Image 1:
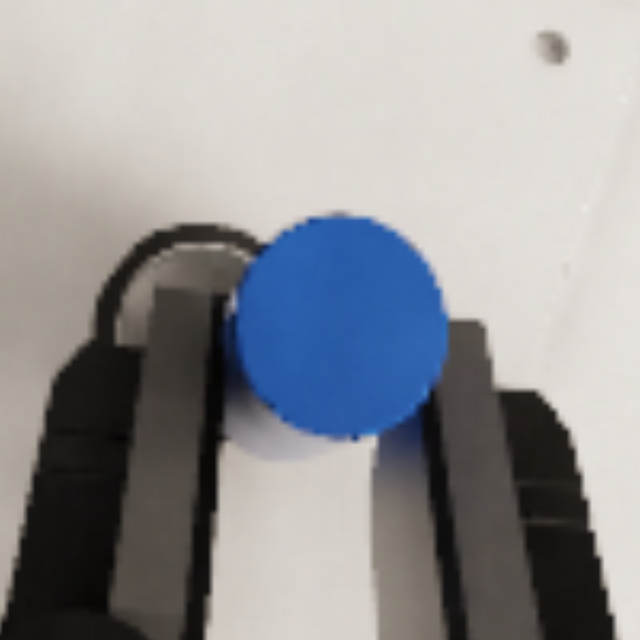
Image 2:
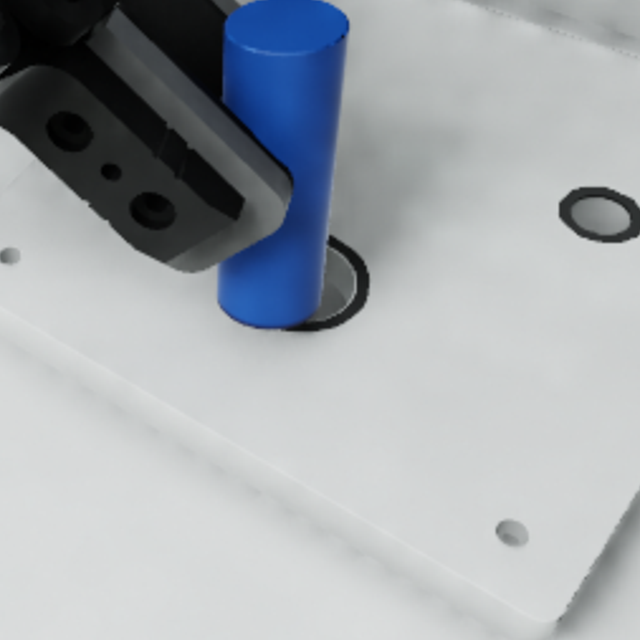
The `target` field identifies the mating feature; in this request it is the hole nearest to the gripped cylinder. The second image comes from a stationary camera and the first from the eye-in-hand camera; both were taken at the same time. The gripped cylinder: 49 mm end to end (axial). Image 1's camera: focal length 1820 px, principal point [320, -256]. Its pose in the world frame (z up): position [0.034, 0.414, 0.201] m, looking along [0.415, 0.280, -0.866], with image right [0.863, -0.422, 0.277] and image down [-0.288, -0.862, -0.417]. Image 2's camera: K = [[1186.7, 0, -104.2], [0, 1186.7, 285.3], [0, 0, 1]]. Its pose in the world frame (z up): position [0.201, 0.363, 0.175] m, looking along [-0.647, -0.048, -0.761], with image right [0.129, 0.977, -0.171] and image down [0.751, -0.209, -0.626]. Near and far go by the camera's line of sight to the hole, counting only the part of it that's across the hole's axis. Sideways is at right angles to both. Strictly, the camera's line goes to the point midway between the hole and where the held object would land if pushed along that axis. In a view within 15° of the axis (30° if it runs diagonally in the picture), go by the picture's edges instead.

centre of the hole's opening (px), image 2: [300, 279]
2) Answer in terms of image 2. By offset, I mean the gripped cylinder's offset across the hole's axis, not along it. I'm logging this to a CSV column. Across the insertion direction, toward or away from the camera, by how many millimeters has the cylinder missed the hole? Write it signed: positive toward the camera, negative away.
7.3
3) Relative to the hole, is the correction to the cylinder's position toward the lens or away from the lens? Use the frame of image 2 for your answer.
Away from the lens
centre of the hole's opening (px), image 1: [204, 331]
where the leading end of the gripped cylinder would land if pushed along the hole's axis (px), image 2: [266, 311]
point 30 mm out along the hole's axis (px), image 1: [282, 283]
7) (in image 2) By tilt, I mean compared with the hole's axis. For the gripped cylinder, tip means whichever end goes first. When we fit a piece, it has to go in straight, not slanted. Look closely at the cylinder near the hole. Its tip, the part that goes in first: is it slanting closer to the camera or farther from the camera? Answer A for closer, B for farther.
A
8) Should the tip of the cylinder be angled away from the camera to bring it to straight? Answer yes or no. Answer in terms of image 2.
yes
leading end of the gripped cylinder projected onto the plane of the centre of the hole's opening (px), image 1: [276, 379]
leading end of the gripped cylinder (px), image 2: [268, 298]
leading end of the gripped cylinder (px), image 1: [285, 376]
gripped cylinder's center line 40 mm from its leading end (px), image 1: [328, 335]
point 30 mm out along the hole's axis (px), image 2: [318, 149]
